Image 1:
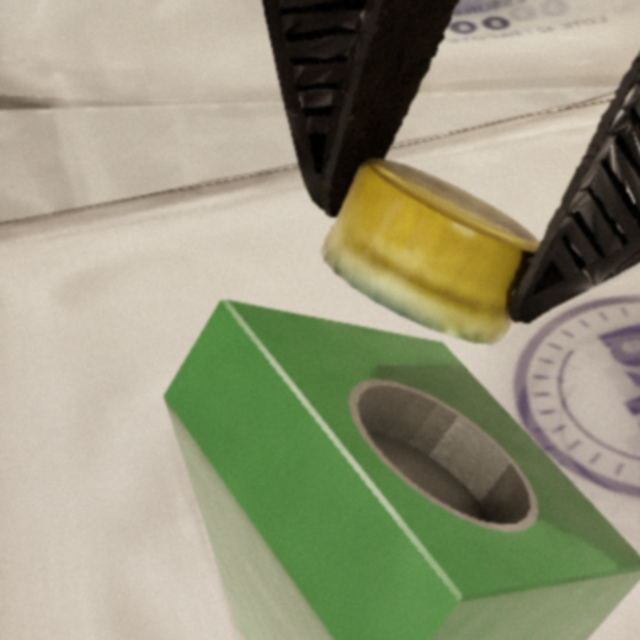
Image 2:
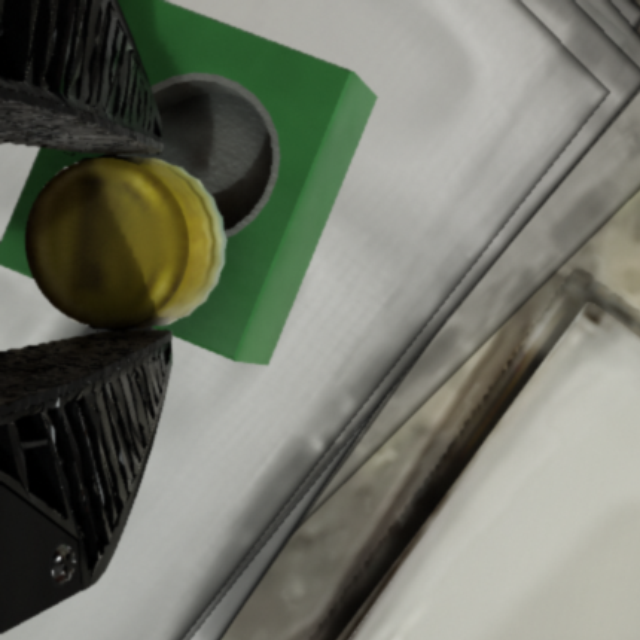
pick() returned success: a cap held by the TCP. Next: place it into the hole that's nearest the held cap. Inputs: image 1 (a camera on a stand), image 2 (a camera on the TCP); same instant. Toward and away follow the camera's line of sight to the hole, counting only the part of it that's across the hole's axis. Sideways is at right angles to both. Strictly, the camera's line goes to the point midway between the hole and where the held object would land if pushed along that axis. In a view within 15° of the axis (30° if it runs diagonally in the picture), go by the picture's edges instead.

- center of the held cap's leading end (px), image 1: [415, 292]
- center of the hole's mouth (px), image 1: [446, 452]
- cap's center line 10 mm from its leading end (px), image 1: [446, 228]
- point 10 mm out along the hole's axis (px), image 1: [486, 398]
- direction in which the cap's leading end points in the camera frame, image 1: [-0.45, 0.83, 0.33]
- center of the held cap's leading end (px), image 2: [144, 242]
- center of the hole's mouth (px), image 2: [194, 159]
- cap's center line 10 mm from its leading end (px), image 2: [116, 243]
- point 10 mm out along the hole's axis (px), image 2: [170, 146]
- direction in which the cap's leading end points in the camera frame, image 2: [0.08, -0.07, 0.99]
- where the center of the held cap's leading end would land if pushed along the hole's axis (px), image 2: [179, 254]
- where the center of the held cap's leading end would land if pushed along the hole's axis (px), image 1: [361, 373]

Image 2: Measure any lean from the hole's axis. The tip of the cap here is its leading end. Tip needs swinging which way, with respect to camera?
Toward the camera.

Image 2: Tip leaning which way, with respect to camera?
Away from the camera.

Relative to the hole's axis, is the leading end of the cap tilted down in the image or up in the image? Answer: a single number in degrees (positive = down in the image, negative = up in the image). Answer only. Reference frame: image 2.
-8

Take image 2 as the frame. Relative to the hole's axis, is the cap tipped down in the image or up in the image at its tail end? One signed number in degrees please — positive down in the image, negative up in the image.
8

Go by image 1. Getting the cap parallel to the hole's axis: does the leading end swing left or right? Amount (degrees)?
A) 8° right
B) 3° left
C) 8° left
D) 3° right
C

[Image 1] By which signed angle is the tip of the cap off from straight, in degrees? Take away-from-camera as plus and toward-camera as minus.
-2°

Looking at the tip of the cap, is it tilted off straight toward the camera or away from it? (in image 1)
Toward
